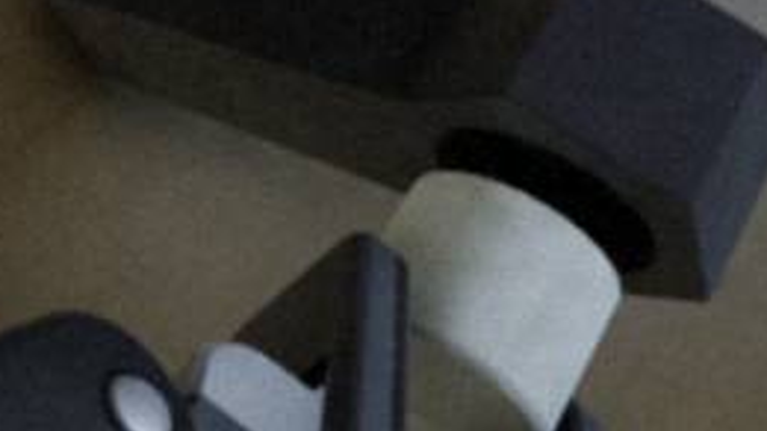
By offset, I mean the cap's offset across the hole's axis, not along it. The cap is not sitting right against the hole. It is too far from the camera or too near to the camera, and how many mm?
Too near to the camera, by 8.7 mm.

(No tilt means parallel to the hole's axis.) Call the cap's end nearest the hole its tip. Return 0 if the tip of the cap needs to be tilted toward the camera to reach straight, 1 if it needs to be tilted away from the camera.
0

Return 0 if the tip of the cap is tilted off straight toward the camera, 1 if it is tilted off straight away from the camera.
1
